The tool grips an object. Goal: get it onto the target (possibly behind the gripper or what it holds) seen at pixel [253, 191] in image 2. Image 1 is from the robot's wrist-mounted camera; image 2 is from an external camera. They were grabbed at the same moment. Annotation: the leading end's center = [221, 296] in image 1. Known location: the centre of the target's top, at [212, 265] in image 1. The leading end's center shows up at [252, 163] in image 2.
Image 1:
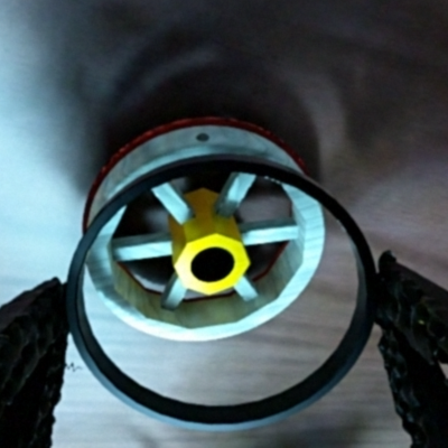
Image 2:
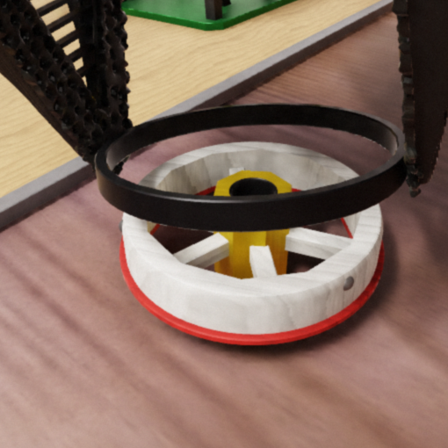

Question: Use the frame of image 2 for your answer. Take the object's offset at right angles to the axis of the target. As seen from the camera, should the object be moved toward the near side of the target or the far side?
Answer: far
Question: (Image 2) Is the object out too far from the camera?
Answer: No
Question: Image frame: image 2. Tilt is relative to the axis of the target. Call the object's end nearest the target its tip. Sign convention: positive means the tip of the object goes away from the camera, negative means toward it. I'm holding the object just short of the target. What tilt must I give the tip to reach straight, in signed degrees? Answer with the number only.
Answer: 12
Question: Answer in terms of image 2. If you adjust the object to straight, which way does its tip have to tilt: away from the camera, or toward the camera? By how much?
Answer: Away from the camera, 12 degrees
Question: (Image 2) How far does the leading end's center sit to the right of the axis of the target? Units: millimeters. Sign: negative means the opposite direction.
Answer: -0.3
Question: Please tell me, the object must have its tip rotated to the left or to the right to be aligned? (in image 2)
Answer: To the left.
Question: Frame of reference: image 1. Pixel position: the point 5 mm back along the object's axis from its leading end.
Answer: [222, 308]
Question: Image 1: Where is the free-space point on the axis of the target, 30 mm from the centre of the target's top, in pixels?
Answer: [237, 363]
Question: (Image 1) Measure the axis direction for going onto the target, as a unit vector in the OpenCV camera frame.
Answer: [-0.15, -0.45, 0.88]
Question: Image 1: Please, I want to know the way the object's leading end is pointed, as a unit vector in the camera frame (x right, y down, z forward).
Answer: [-0.02, -0.30, 0.95]
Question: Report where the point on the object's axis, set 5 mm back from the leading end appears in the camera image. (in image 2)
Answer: [251, 143]
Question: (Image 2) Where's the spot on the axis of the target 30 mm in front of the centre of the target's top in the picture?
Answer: [253, 76]
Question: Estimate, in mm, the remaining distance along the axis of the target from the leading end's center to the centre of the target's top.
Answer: 9.2 mm
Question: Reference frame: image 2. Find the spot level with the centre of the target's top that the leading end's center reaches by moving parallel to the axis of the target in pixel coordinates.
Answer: [252, 196]
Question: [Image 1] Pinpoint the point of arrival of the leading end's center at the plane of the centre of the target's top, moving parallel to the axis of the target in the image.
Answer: [215, 272]
